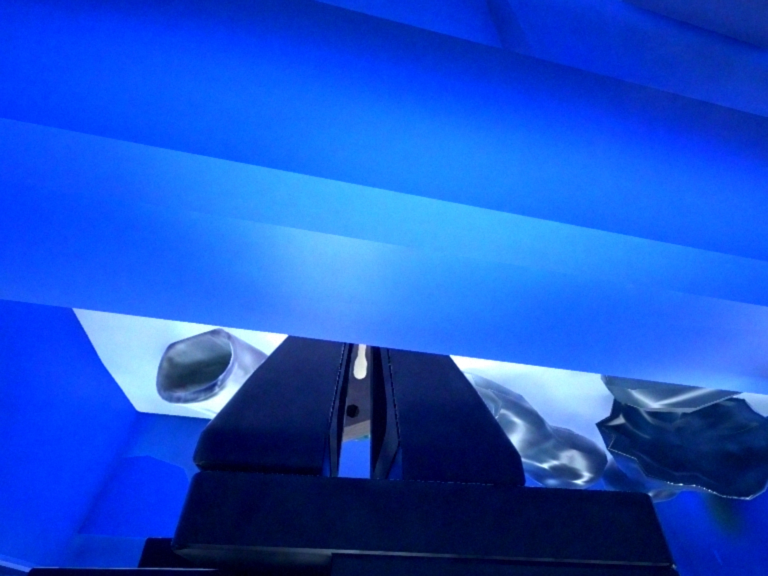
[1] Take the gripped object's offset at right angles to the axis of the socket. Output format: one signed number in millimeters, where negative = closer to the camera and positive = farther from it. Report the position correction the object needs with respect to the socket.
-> -7.4

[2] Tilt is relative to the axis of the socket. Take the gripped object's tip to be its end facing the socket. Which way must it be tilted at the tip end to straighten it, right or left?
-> left

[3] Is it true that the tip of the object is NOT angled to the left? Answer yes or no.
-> yes

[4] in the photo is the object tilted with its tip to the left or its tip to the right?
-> right
